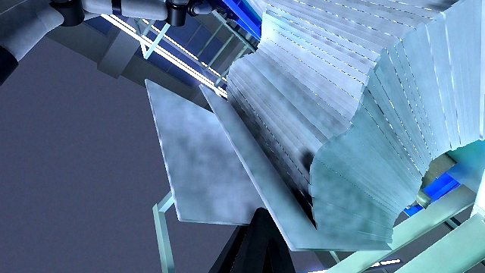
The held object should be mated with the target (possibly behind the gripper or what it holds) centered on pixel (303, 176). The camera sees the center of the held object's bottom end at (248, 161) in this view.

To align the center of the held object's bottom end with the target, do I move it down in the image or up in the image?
Down

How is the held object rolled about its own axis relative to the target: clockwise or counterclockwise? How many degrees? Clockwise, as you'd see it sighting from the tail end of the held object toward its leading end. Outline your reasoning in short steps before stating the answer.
Across its leading end, its midline runs from (223, 118) to (285, 226)
Matched to the target, that would run from (224, 119) to (284, 226)
So it's rolled about 2° clockwise
Answer: Clockwise, 2 deg

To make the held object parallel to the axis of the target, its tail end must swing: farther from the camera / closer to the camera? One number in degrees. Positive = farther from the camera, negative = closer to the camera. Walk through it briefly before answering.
Leading end at (248, 161)
10 mm back along its center line: (239, 170)
If it were straight, that would be at (239, 170)
The difference has a component of 0.1 px farther from the camera
At about 0.5 px/mm, that's 0.1 / 0.5 = 0.2 mm
Its tail end leans asin(0.2 / 10) = 1° that way, so its leading end points closer to the camera
Answer: -1

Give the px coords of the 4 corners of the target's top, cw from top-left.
(197, 85), (307, 154), (391, 252), (289, 253)

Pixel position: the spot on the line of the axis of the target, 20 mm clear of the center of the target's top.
(283, 194)

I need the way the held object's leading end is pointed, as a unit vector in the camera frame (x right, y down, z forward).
[0.66, -0.70, -0.29]

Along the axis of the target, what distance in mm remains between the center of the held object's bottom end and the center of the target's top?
22.8 mm

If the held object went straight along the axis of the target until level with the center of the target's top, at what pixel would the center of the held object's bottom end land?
(268, 140)
